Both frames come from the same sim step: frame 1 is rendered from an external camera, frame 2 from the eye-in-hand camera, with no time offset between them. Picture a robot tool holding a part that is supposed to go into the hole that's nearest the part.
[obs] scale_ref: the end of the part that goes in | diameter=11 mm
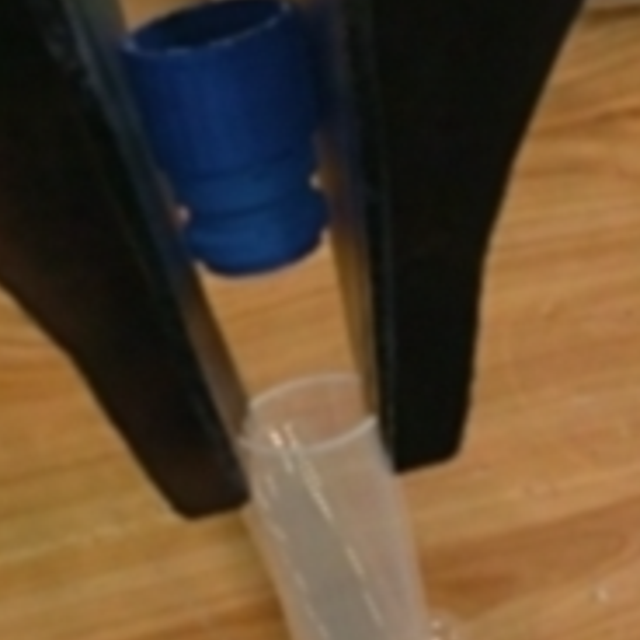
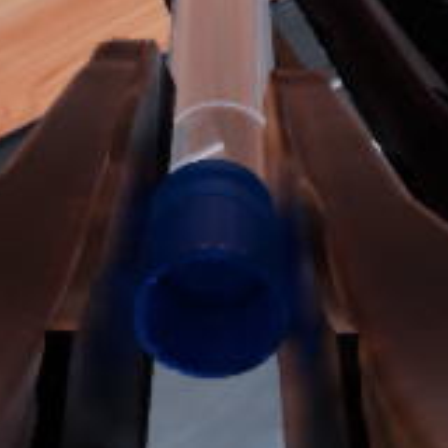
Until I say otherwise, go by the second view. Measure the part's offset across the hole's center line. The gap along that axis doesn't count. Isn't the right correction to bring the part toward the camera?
No

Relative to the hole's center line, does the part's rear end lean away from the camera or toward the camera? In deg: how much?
0°

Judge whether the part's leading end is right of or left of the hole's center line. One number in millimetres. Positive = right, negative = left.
-0.6

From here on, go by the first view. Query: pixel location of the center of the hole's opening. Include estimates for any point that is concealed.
x=308, y=412

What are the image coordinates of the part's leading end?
x=263, y=251

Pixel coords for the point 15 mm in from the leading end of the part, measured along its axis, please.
x=213, y=48

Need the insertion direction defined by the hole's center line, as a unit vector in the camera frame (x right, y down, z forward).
[0.20, 0.78, 0.59]

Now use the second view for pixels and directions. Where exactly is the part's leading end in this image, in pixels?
x=212, y=201

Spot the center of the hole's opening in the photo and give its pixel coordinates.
x=219, y=154

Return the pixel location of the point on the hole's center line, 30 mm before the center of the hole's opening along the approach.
x=217, y=350

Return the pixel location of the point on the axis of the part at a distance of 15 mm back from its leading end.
x=210, y=303

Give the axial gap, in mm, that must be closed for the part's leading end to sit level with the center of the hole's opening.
12.4 mm

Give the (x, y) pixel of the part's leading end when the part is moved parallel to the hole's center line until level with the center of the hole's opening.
x=213, y=131

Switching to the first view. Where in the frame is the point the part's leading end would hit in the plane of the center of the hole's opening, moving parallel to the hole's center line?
x=298, y=399
